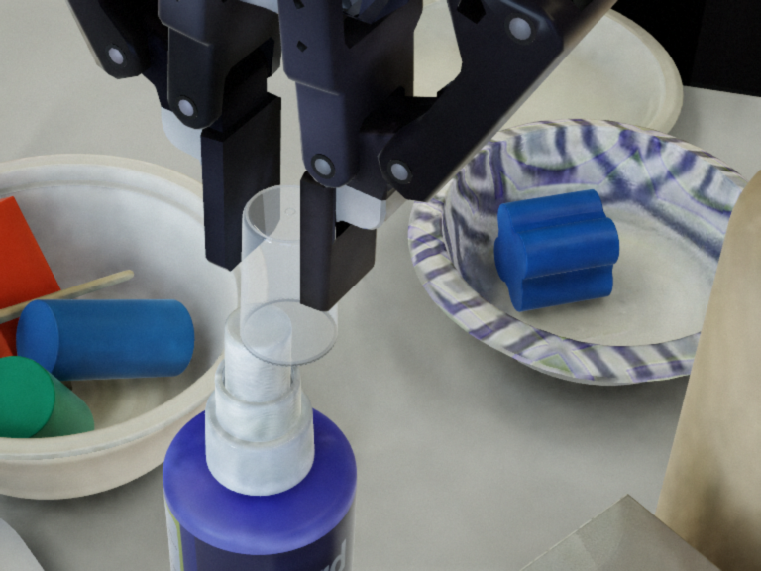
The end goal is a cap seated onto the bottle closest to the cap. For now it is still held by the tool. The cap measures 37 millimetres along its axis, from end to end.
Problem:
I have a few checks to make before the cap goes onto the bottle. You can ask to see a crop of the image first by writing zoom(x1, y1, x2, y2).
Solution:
zoom(160, 180, 430, 450)
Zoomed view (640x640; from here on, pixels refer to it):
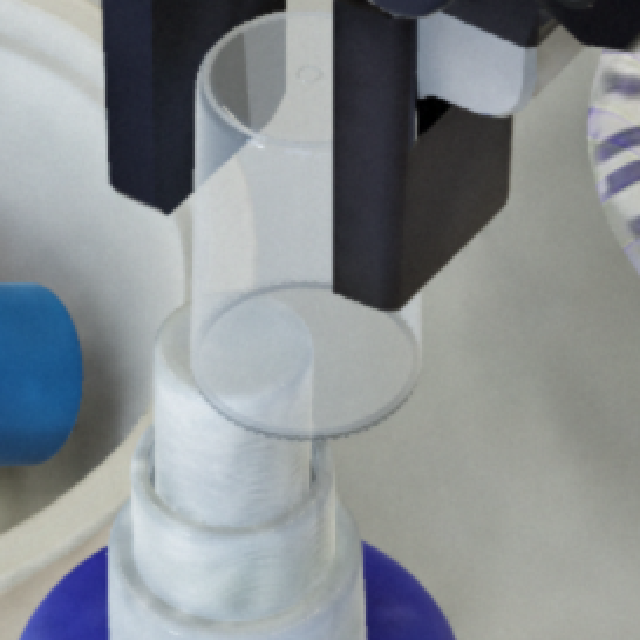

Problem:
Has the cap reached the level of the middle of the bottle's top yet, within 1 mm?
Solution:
Yes

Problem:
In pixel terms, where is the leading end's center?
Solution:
[305, 360]

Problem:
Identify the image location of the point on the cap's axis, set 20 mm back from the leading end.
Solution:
[307, 209]

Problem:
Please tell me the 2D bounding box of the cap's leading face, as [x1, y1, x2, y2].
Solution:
[190, 282, 420, 441]

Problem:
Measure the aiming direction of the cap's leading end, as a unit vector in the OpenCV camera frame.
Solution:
[-0.05, 0.74, 0.67]

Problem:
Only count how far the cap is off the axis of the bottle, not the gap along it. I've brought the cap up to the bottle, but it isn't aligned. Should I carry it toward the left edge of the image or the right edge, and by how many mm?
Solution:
The left edge, 7 mm

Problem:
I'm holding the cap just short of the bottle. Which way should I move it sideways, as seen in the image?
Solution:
Left.

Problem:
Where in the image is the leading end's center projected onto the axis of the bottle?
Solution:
[233, 335]

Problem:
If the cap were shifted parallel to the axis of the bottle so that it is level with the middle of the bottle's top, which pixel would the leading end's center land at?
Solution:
[305, 366]

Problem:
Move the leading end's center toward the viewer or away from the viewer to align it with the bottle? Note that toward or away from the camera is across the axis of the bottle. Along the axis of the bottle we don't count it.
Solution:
Away

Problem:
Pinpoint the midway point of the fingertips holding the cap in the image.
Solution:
[315, 195]

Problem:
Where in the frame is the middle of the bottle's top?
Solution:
[233, 342]

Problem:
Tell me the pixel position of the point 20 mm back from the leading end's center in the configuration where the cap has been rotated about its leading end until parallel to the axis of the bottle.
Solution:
[306, 213]
